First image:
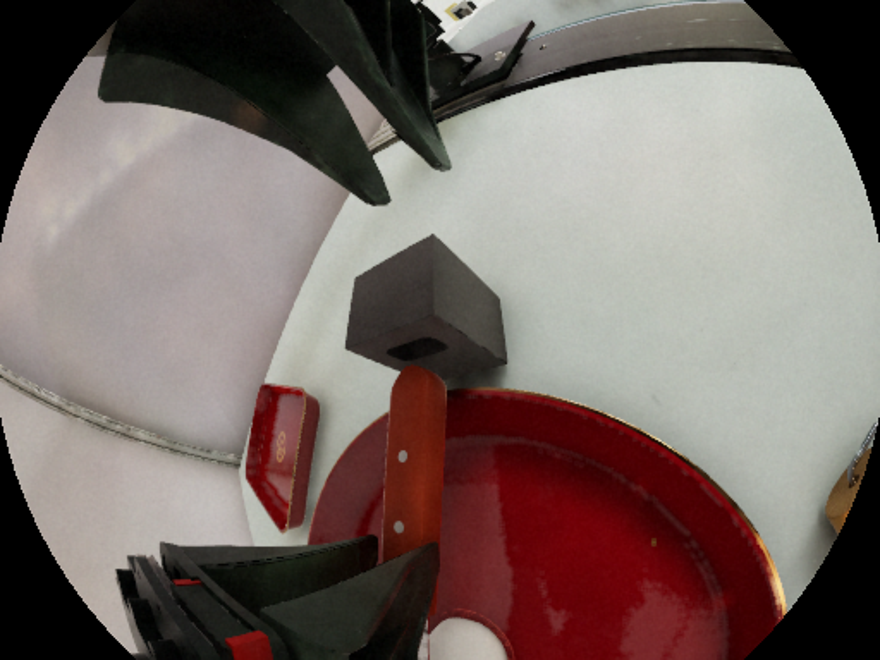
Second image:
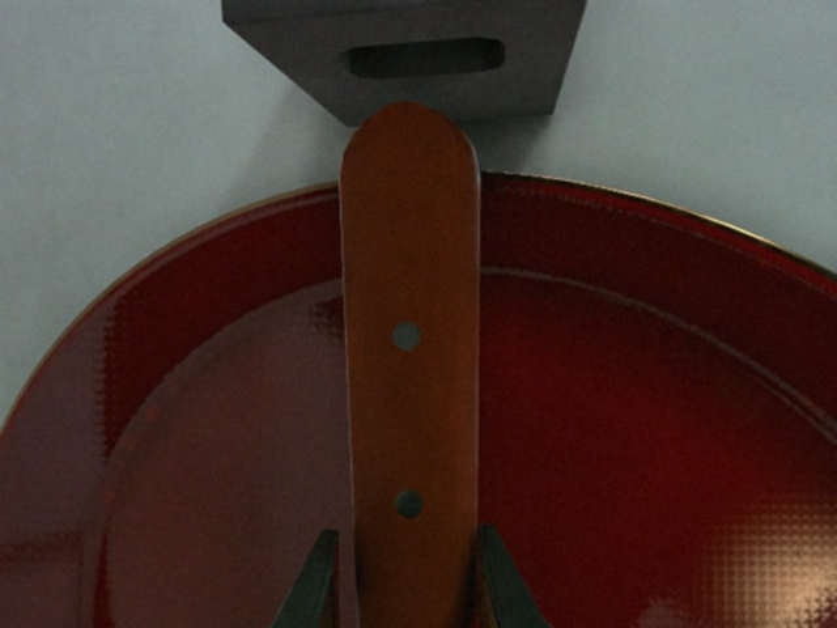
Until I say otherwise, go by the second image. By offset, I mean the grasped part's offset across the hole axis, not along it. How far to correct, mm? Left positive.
-2.8 mm
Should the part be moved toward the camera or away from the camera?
toward the camera
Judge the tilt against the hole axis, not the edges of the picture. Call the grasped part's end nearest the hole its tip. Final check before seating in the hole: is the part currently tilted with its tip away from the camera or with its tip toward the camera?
It is tilted with its tip 5° away from the camera.
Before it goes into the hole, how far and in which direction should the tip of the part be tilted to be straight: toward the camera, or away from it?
5° toward the camera
